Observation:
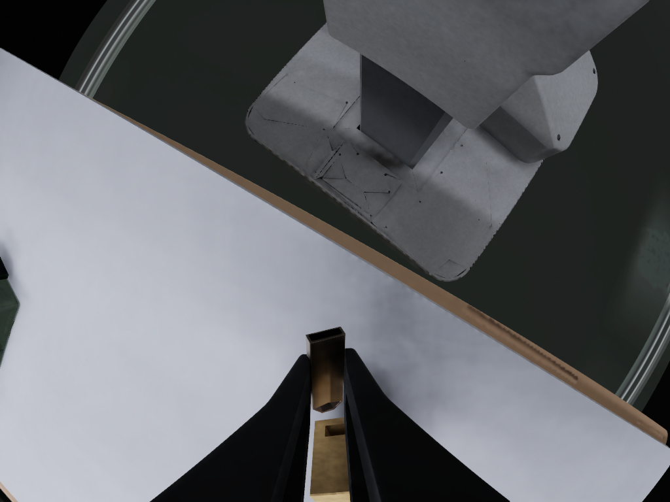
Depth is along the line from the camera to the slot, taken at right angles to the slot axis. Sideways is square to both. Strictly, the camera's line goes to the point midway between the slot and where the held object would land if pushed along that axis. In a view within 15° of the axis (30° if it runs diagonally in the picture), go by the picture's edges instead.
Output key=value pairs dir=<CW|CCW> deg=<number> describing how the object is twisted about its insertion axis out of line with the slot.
dir=CCW deg=23
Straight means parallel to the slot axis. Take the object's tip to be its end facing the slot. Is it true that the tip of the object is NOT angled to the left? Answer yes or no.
no
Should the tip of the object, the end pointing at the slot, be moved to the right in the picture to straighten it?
Yes
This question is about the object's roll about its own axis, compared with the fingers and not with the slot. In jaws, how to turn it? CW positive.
+22°
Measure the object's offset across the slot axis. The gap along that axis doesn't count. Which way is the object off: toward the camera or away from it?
Toward the camera, 3.4 mm.
